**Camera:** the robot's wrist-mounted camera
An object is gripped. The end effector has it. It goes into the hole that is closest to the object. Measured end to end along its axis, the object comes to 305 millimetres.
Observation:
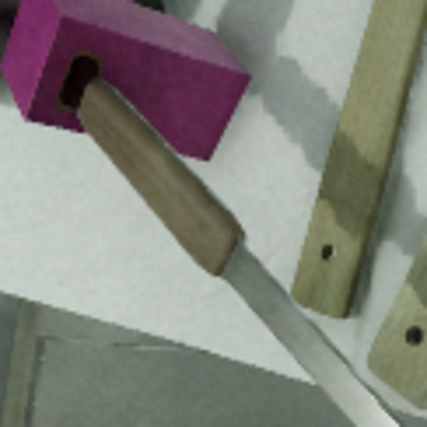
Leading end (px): [89, 97]
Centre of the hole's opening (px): [79, 82]
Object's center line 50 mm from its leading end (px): [156, 171]
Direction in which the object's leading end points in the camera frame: [-0.56, -0.64, 0.53]
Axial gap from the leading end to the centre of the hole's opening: 3.8 mm
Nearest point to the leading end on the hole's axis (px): [82, 87]
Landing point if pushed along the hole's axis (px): [86, 91]
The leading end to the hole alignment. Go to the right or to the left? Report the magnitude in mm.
Left, 0.6 mm
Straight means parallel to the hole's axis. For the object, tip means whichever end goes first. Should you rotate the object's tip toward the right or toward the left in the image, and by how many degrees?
Toward the right, 8°
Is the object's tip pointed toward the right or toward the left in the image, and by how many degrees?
Toward the left, 8°
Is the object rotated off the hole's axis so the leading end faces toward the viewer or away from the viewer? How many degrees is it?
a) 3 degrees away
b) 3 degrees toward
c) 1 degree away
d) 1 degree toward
b
